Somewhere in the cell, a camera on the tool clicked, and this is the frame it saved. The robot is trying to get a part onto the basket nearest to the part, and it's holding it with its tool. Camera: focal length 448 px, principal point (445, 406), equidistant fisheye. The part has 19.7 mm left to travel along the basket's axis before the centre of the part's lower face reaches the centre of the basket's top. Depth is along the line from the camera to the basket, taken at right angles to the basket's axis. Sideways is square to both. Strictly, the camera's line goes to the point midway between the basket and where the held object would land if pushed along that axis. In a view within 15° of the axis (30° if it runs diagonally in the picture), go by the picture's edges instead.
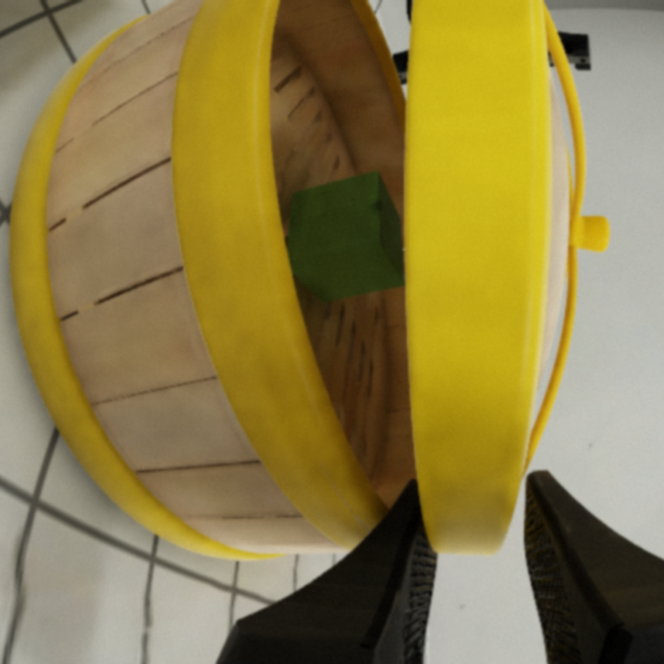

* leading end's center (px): (459, 225)
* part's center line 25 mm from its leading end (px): (530, 228)
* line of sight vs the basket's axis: 80.5 deg
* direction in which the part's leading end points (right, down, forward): [-0.99, -0.05, 0.09]
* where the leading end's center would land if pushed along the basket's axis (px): (406, 235)
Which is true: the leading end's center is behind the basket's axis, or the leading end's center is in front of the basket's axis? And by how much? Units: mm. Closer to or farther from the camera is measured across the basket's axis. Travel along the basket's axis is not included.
Unclear from this view: probably between 10.0 mm in front and 4.0 mm behind. I'd look again from closer, or from another side.
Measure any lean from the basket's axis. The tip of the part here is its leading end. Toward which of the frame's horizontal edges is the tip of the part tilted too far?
Toward the top edge
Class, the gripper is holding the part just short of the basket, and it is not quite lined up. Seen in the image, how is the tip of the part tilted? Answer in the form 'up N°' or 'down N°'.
up 10.4°
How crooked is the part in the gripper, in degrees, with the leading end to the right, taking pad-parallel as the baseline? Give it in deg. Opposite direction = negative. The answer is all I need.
-83.4
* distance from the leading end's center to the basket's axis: 2.9 mm
